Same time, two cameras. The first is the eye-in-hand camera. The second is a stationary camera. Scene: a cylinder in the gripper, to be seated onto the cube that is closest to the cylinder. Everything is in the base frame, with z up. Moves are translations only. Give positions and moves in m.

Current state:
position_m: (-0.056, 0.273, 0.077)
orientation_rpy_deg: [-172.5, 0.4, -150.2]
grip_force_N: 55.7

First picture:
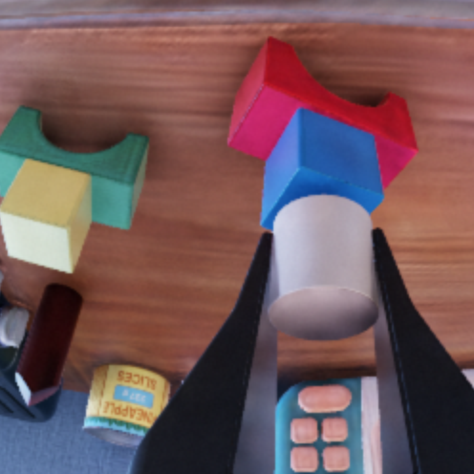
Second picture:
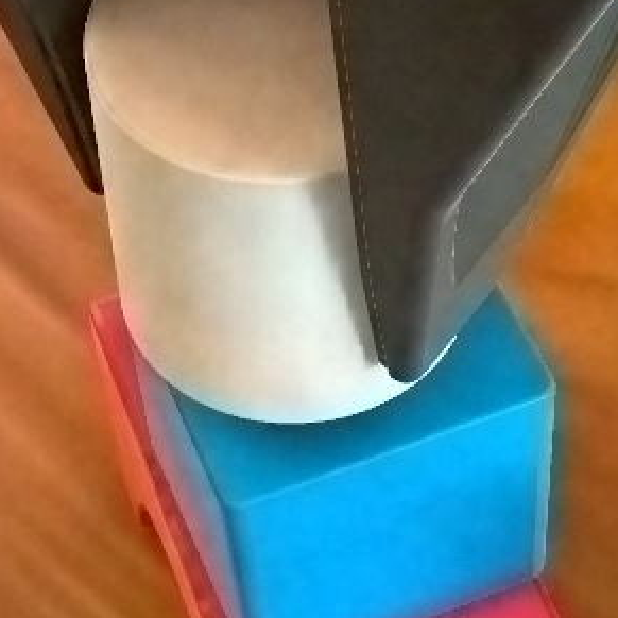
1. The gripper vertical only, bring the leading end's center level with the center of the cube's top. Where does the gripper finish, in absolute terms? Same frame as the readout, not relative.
(-0.056, 0.273, 0.068)
